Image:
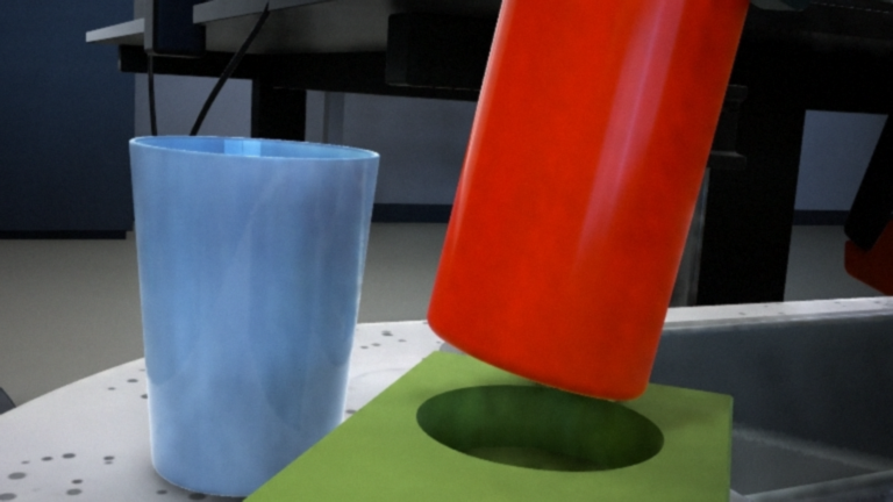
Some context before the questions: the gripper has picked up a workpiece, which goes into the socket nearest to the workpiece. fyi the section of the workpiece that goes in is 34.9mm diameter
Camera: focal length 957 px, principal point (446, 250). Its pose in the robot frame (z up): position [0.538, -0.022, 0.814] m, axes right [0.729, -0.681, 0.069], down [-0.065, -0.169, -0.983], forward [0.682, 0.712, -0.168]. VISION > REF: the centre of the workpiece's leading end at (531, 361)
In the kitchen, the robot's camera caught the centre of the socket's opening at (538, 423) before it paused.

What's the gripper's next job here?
Tilt the workpiece's top 13 degrees to the left and 6 degrees nearer to the camera, pivoting on its leading end. Move the workpiece 2 mm to the right and 6 mm nearer to the camera. Then guide it straight in.
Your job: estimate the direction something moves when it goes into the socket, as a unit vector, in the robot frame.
[0.00, 0.00, -1.00]
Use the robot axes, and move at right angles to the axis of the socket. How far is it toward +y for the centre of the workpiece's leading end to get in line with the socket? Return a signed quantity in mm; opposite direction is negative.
-5
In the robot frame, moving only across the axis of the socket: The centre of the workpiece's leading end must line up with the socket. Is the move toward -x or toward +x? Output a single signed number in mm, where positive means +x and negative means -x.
-3
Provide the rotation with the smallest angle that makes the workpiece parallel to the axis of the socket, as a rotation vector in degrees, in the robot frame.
[-6, -13, 0]
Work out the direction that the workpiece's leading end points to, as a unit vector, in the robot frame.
[-0.23, 0.11, -0.97]
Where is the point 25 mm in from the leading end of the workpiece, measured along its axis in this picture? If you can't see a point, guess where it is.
(584, 202)
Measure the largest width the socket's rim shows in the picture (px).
249 px
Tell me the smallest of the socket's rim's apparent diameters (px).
82 px
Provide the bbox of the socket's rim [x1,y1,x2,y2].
[416, 384, 663, 471]
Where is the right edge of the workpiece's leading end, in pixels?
(641, 397)
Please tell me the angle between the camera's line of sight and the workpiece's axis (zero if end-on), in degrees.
81 degrees
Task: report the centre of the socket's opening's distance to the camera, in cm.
14.2 cm
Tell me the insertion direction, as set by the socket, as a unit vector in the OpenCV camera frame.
[-0.07, 0.98, 0.17]
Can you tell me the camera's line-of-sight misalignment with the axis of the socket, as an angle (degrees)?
71 degrees
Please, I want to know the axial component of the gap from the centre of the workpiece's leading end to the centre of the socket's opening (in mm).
8 mm
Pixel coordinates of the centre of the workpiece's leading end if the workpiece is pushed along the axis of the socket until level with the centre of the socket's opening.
(527, 409)
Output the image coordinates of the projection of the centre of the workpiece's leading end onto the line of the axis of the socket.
(543, 372)
